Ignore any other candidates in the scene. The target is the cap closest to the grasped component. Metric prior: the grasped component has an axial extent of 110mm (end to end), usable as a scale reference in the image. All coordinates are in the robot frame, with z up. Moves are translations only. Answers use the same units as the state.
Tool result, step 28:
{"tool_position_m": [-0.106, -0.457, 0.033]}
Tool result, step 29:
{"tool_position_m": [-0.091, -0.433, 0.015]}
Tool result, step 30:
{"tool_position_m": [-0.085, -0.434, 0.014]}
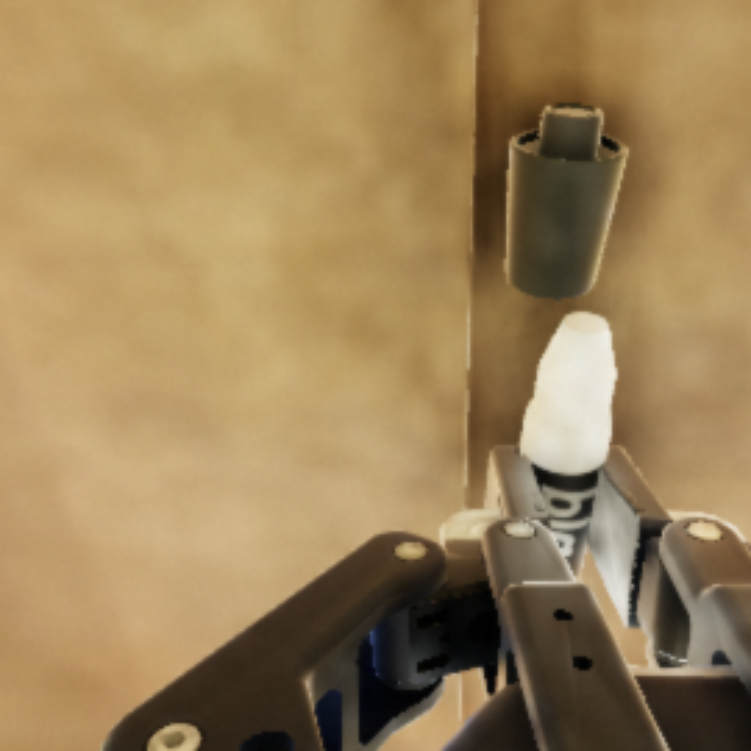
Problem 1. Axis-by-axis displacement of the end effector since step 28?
[0.021, 0.023, -0.019]
